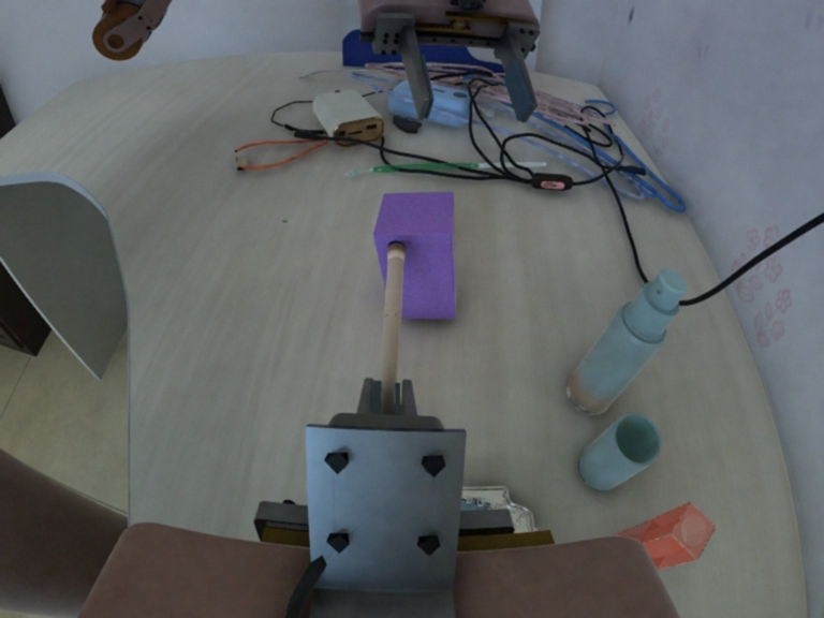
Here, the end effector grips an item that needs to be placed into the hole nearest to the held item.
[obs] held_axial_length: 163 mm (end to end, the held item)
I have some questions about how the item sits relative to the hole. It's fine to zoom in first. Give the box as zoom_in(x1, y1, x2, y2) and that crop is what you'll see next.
zoom_in(350, 210, 460, 320)
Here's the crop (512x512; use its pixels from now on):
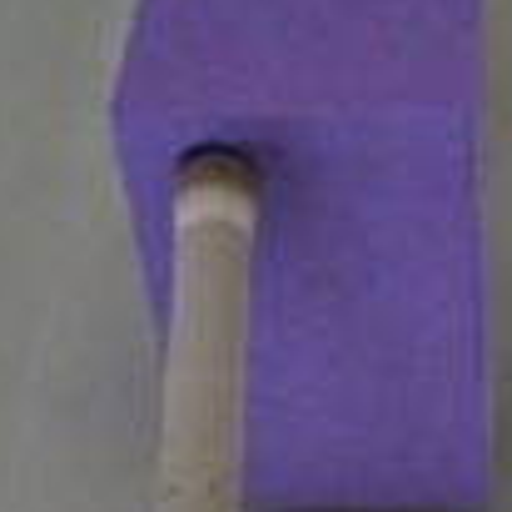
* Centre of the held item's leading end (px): (218, 164)
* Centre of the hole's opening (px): (219, 169)
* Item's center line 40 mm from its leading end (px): (202, 425)
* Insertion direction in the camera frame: [0.10, -0.77, 0.63]
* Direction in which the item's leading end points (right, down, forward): [0.02, -0.80, 0.60]
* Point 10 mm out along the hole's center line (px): (208, 224)
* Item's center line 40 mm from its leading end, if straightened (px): (173, 412)
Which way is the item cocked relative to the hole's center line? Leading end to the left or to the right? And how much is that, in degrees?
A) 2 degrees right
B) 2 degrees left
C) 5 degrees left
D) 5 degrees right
C
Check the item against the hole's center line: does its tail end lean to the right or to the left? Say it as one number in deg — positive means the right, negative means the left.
5
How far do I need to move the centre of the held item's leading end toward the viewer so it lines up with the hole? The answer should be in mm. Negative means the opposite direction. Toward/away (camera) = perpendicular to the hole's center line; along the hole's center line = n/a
-6.5
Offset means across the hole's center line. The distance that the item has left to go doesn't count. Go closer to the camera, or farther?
Farther.
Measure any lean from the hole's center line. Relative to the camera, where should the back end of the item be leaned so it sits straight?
Toward the camera
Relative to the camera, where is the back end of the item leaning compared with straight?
Away from the camera
